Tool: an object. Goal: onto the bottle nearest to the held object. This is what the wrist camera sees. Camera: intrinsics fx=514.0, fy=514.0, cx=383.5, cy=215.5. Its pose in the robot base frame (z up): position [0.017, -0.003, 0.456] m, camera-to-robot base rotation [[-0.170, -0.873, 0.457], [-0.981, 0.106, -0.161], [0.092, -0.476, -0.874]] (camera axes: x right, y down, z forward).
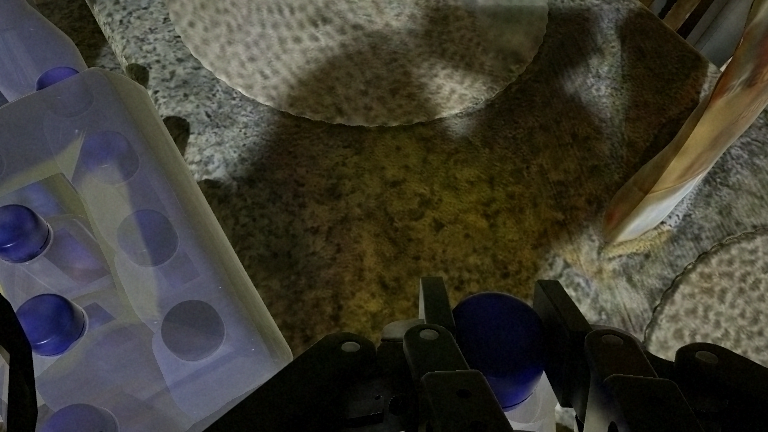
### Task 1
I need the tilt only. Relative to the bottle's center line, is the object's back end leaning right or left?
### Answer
Left
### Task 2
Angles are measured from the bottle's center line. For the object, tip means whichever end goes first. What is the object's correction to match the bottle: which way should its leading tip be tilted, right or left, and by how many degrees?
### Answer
Left, 5.9 degrees
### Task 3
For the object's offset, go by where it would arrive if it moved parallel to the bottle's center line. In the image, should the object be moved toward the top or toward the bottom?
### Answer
Bottom
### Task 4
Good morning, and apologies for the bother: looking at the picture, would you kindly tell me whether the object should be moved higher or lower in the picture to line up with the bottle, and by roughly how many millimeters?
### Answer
Lower, by 4 mm
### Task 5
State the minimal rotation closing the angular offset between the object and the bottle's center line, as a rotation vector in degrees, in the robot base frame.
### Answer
[4, -14, 0]
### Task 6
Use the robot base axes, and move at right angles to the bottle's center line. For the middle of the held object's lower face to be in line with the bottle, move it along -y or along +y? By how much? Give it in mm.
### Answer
11 mm -y
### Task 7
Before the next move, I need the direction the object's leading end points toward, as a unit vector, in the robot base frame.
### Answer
[-0.24, -0.06, -0.97]
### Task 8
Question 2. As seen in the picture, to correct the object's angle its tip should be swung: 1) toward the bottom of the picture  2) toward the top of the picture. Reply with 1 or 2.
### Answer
2
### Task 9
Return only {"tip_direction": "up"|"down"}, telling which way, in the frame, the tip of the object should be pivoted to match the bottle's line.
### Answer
{"tip_direction": "up"}
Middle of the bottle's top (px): (520,379)
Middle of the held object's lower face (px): (488,363)
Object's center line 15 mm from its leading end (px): (495,340)
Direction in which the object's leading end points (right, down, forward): [0.01, 0.67, 0.75]
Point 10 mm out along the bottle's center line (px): (531,372)
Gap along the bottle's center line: 5 mm
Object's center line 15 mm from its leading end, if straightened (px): (502,352)
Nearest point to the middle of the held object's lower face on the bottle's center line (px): (525,376)
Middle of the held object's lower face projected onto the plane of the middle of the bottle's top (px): (484,367)
